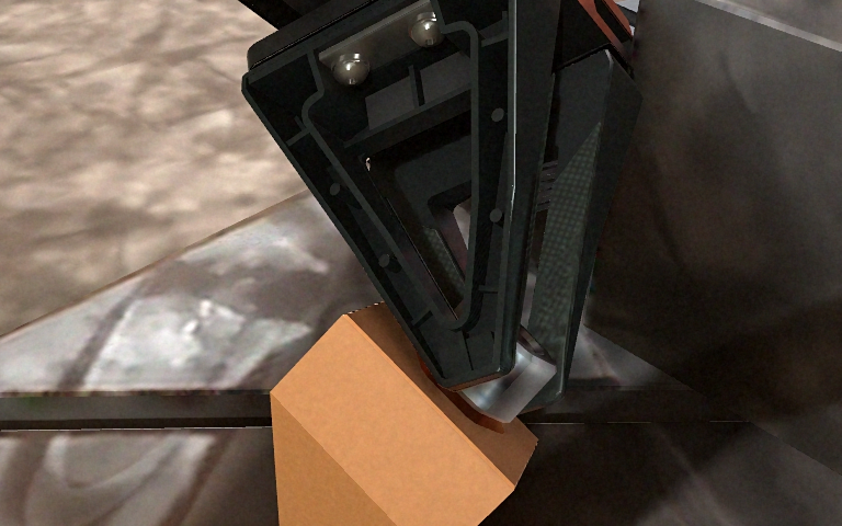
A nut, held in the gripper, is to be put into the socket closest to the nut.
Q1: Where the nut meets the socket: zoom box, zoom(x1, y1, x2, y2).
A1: zoom(370, 320, 530, 480)
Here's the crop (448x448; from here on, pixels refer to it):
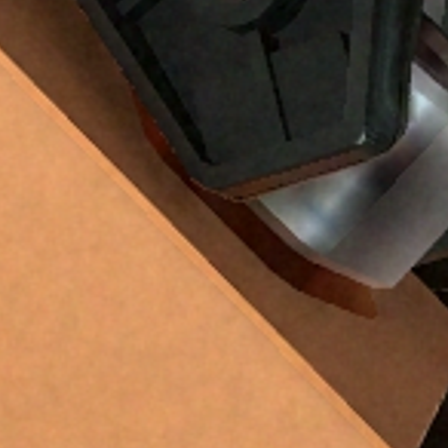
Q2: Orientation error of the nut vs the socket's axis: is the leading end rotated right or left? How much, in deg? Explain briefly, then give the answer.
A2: Leading end at x=265, y=184
10 mm back along its center line: x=356, y=84
If it were straight, that would be at x=360, y=88
The difference has a component of 5.8 px left
At about 13.98 px/mm, that's 5.8 / 13.98 = 0.4 mm
Its rear end leans asin(0.4 / 10) = 2° that way, so its leading end points right
Answer: 2 degrees right
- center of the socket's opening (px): x=250, y=190
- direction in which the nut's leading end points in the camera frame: [-0.65, 0.74, 0.17]
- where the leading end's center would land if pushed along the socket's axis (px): x=254, y=194
